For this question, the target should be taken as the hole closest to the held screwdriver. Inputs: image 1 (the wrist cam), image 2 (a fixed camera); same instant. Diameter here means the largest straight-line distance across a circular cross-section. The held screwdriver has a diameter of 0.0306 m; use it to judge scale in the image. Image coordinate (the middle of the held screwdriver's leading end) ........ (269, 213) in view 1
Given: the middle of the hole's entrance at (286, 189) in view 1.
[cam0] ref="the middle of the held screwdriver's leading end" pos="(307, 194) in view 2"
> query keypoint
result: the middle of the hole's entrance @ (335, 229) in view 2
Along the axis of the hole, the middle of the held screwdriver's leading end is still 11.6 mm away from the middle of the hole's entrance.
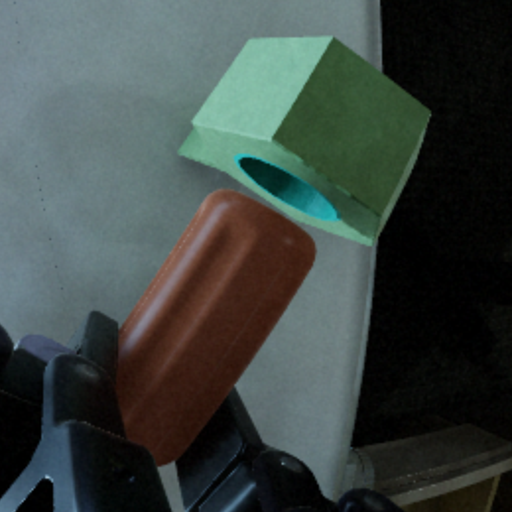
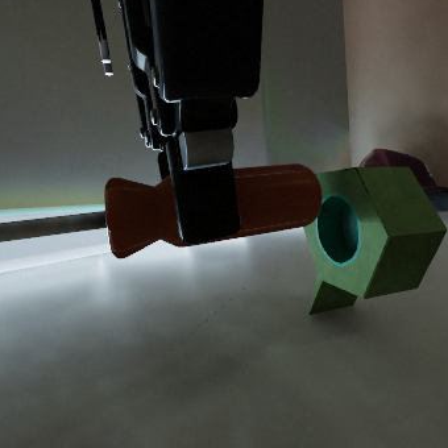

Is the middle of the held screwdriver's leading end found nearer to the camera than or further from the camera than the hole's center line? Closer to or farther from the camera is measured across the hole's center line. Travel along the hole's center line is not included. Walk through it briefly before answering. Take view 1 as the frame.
View 1: leading end at (269, 213), hole at (286, 189)
View 2: leading end at (307, 194), hole at (335, 229)
Let g be the gap along the axis, d the offset away from view 1's camera, and s the offset to the right in view 1
s ≈ -0.3 mm
In view 1 it looks 7.0 mm out along the axis: 0.97 g + 0.24 d = 7.0
In view 2 it looks -18.1 mm across the axis (down is positive): 0.99 d - 0.11 s = -18.1
Solving: g = 11.7 mm, d = -18.3 mm
=> Nearer

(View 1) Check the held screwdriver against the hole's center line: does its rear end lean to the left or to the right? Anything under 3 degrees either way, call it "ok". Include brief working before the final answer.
Leading end at (269, 213)
50 mm back along its center line: (157, 384)
If it were straight, that would be at (152, 386)
The difference has a component of 3.1 px to the right
At about 4.23 px/mm, that's 3.1 / 4.23 = 0.7 mm
Its rear end leans asin(0.7 / 50) = 1° that way, so its leading end points to the left
=> ok

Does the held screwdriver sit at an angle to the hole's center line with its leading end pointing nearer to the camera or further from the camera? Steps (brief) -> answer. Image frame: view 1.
Leading end at (269, 213)
50 mm back along its center line: (157, 384)
If it were straight, that would be at (152, 386)
The difference has a component of 3.7 px further from the camera
At about 0.97 px/mm, that's 3.7 / 0.97 = 3.8 mm
Its rear end leans asin(3.8 / 50) = 4° that way, so its leading end points nearer to the camera
=> Nearer
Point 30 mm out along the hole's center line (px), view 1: (228, 280)
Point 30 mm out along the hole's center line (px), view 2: (279, 234)
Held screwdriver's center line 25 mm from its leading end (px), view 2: (261, 199)
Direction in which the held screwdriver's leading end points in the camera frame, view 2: [0.92, -0.09, 0.38]
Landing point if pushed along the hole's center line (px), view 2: (327, 193)
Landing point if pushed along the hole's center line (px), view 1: (294, 173)
